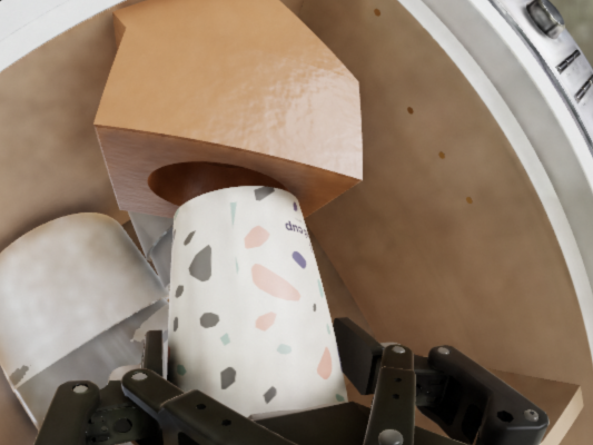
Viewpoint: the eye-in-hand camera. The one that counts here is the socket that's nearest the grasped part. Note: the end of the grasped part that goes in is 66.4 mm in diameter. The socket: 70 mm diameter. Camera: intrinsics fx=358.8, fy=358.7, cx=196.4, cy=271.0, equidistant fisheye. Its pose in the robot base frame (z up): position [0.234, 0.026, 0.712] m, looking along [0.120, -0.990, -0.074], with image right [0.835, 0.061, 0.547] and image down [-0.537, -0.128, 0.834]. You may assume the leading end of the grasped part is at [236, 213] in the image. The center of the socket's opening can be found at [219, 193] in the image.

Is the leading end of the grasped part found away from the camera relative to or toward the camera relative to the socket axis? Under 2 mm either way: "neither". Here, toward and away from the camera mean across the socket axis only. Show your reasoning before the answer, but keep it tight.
Leading end at [236, 213], socket at [219, 193]
Gap along the axis ≈ 8.9 mm
Pushed straight in, it lands at [238, 196]
Its miss has a component of 0.3 px toward the camera
Scale that way ≈ 0.72 px/mm
Offset = 0.3 / 0.72 = 0.4 mm
Answer: neither
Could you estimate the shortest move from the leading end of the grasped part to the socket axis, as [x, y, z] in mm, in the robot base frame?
[-7.1, -1.4, -6.3]
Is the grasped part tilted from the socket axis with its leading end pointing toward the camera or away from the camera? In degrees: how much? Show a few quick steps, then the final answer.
If it were straight, the grasped part would be seen about 72° from end-on
It's seen about 68° from end-on
Its back end leans 72 - 68 = 4° toward the camera, so its leading end points away from the camera
Answer: 4 deg away
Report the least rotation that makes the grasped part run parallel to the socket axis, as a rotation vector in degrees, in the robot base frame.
[5, -13, 4]
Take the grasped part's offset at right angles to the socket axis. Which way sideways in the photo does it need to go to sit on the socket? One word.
left
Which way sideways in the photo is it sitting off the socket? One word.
right
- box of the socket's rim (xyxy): [147, 161, 291, 217]
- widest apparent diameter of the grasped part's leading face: 126 px
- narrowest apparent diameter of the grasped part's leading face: 47 px
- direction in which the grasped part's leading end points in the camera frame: [-0.08, -0.97, 0.23]
